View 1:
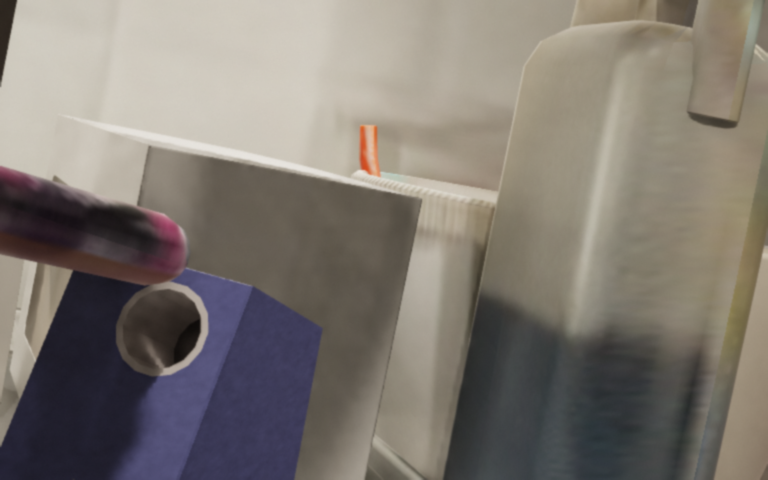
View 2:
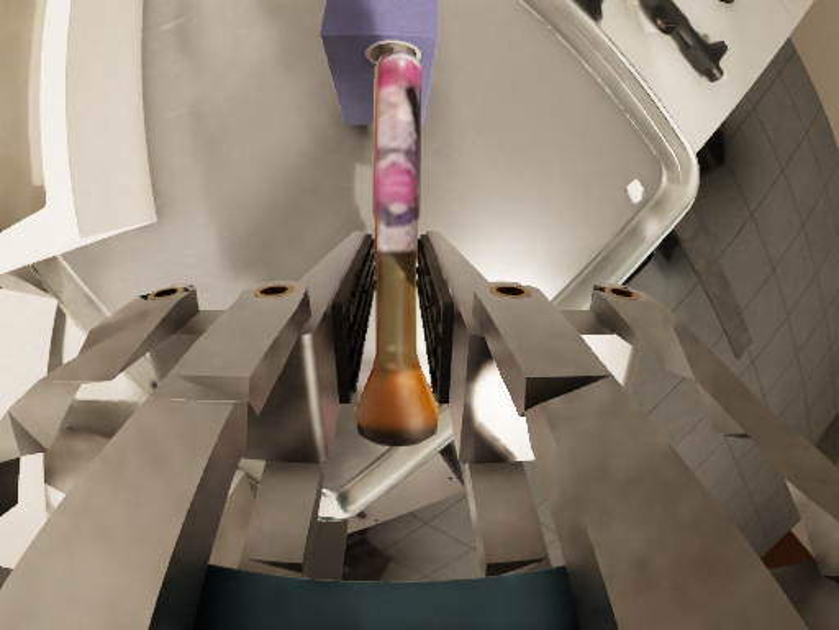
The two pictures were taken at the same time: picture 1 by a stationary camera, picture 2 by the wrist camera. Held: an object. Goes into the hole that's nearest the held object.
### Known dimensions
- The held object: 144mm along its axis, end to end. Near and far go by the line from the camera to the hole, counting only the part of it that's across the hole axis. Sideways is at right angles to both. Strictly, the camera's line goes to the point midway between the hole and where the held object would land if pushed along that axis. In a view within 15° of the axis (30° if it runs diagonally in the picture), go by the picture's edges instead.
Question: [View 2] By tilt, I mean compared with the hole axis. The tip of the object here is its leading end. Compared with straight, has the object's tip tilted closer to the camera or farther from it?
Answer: Closer to the camera.
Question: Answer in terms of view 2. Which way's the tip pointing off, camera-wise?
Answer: Toward the camera.
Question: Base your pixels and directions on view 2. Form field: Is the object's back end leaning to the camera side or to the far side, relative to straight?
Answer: The back end leans 10° to the far side.
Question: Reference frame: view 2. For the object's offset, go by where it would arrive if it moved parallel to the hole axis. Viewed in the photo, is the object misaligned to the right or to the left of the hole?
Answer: Right
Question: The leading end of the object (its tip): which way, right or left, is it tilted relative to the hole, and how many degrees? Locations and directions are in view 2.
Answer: Left, 2°
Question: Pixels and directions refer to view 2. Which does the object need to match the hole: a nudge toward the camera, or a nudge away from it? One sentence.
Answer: It needs a nudge away from the camera.
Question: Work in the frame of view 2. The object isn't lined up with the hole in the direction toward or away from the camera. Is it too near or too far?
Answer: Too near
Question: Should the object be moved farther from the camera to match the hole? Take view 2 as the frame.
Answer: Yes
